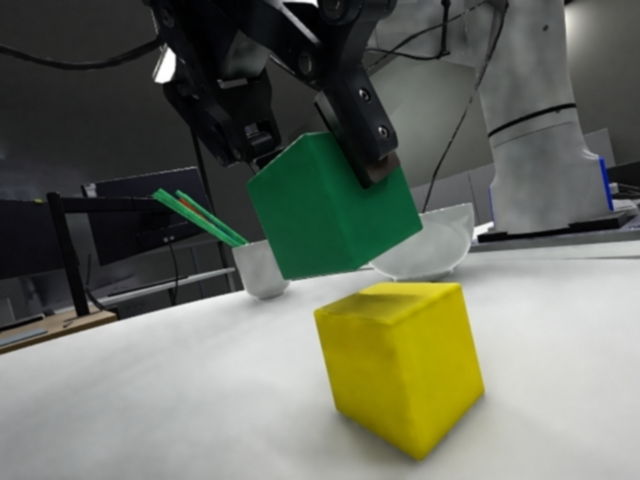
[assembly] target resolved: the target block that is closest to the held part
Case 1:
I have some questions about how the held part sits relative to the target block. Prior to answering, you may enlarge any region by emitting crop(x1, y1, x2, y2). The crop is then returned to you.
crop(160, 80, 520, 440)
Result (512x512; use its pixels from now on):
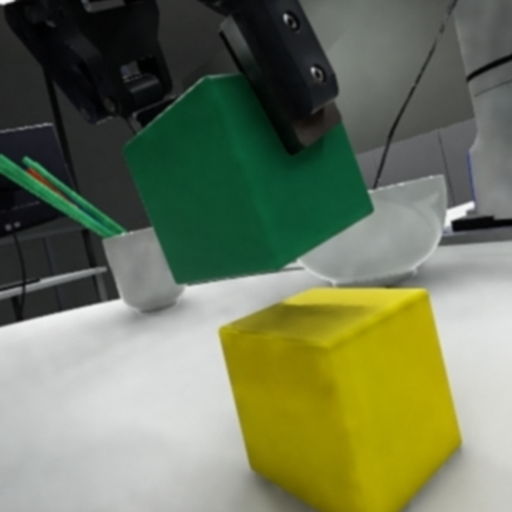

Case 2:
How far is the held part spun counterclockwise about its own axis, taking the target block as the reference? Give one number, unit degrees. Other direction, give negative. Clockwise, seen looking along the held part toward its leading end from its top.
5

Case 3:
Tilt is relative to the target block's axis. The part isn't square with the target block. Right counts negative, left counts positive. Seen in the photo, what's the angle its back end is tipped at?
8°

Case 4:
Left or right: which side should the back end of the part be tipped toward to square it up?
Right

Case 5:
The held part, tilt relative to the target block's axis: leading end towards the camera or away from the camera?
away

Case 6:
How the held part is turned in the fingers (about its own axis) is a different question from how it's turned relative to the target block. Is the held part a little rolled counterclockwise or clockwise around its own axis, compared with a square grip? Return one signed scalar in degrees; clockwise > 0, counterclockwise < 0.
-1

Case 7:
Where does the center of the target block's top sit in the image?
(317, 308)

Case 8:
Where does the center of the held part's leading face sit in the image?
(273, 250)

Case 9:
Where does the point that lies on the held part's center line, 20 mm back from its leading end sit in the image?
(251, 193)

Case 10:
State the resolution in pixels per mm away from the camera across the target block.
0.8

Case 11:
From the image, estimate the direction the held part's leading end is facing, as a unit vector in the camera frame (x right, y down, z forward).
[0.36, 0.93, 0.05]

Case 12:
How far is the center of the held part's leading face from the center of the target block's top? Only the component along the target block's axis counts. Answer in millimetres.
21.3 mm

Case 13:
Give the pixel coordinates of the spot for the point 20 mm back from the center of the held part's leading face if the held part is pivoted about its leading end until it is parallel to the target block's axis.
(259, 191)

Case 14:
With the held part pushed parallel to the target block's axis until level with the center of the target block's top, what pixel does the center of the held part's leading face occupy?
(288, 314)
